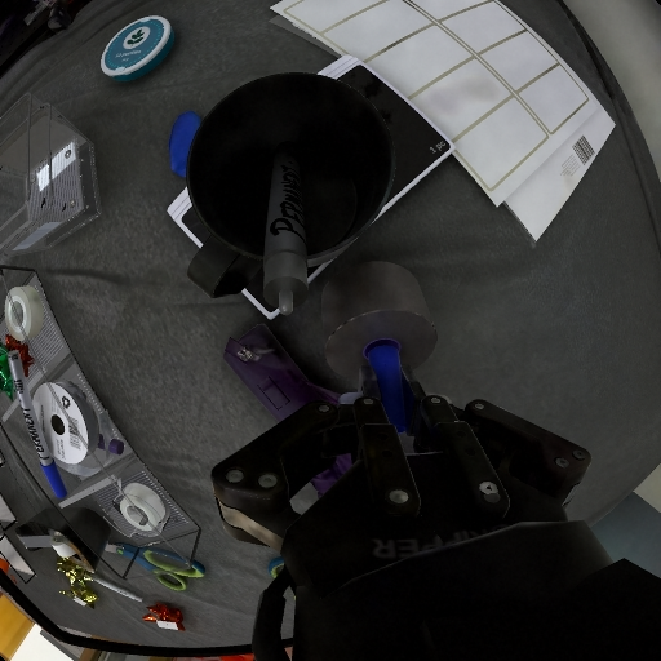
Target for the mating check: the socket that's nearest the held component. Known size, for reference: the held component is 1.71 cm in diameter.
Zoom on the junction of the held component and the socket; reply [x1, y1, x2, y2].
[300, 310, 440, 450]
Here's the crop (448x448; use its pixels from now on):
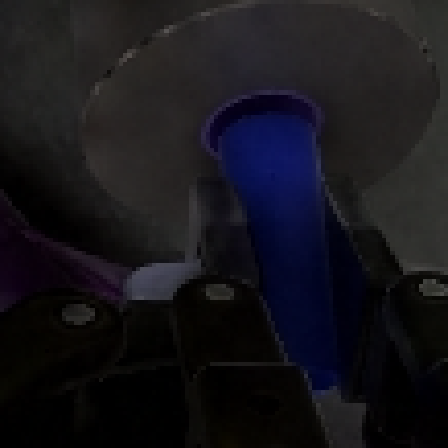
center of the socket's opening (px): [262, 130]
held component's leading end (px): [266, 139]
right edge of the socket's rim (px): [317, 118]
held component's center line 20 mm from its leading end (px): [278, 241]
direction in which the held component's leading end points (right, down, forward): [-0.01, -0.80, 0.60]
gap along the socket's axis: 2 mm
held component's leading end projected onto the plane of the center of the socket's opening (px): [264, 129]
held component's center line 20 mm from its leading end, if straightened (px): [286, 236]
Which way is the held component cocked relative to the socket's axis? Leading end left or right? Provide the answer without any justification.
right
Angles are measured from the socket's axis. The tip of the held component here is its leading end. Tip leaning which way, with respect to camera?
Toward the camera.
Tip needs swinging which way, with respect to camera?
Away from the camera.
